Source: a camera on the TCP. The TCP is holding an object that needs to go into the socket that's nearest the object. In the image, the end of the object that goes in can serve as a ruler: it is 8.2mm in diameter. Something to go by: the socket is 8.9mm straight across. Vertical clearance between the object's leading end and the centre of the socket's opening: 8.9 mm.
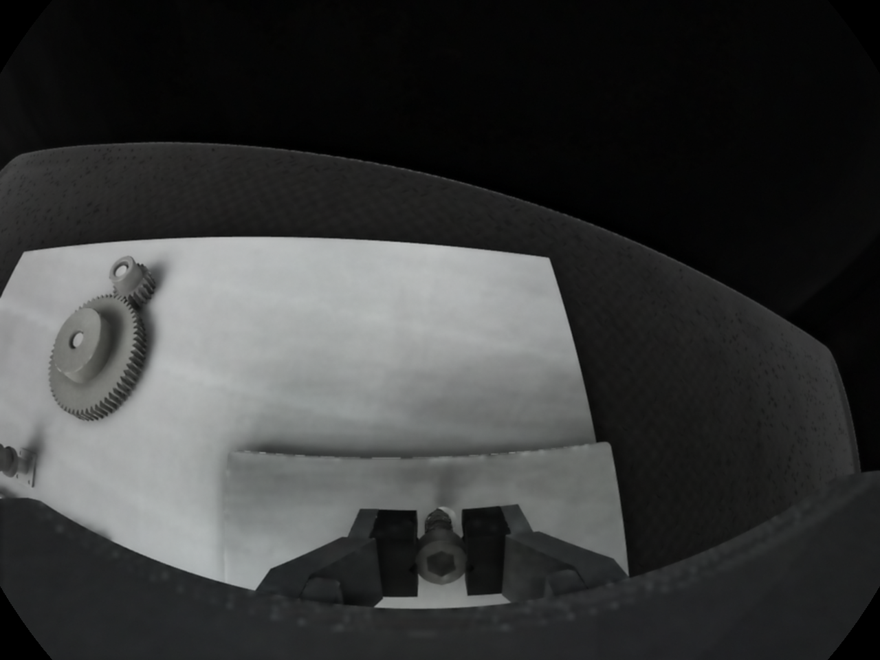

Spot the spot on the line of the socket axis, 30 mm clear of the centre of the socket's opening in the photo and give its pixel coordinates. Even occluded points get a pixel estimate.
(467, 521)

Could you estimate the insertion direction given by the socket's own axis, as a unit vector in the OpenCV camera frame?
[-0.20, 0.49, 0.85]

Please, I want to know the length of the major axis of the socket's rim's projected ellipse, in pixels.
26

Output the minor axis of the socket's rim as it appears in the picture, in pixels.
25

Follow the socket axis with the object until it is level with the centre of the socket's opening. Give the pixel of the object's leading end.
(432, 521)

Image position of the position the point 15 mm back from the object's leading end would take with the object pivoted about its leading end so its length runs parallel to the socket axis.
(448, 522)

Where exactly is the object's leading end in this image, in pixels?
(438, 521)

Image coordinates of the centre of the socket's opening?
(443, 519)

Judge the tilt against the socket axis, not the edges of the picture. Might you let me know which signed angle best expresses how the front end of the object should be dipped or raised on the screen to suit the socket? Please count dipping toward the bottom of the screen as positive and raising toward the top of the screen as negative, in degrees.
+21.0°

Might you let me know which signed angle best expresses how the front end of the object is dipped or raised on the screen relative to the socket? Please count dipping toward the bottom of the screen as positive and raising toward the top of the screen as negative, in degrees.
-21.0°

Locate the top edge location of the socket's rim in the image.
(443, 507)

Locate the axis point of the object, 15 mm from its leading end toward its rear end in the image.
(439, 541)

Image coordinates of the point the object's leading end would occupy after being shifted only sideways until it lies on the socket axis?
(449, 520)

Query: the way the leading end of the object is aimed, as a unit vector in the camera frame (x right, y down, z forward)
[-0.03, 0.16, 0.99]

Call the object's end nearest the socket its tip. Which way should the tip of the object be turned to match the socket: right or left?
Left
